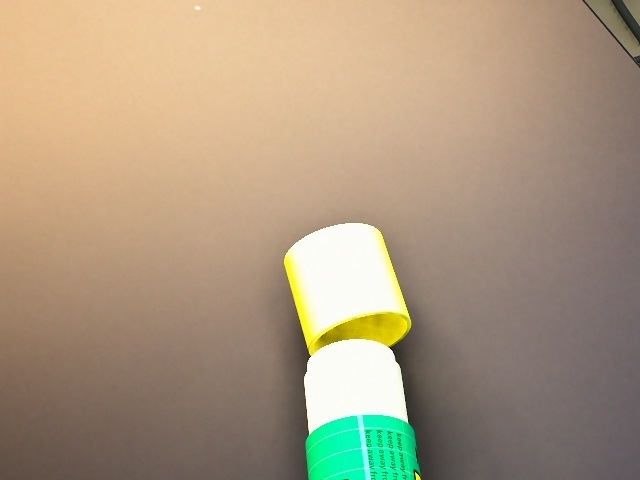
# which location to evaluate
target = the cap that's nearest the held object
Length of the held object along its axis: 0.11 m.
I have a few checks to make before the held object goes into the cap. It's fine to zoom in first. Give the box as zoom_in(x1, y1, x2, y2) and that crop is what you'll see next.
zoom_in(210, 230, 460, 480)
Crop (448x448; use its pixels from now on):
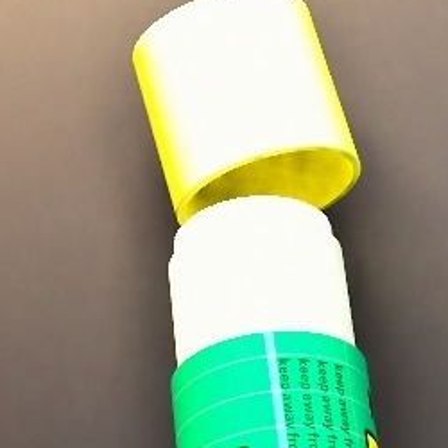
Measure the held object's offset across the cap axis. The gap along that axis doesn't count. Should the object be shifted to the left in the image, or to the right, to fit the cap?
It should be shifted to the right.
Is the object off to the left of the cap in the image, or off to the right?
It's off to the left.
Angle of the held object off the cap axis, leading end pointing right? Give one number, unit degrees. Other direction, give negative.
9
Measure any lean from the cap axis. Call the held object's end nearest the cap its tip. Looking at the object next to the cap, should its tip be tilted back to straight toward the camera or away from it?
Its tip should be tilted back toward the camera.
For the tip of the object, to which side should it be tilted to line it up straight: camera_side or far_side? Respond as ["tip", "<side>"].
["tip", "camera_side"]
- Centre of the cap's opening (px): (269, 193)
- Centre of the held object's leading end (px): (252, 234)
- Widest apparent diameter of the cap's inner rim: 176 px
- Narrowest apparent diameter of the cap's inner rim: 69 px
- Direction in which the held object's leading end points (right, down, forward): [-0.09, -0.82, 0.57]
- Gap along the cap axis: 5.6 mm
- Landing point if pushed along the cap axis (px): (242, 202)
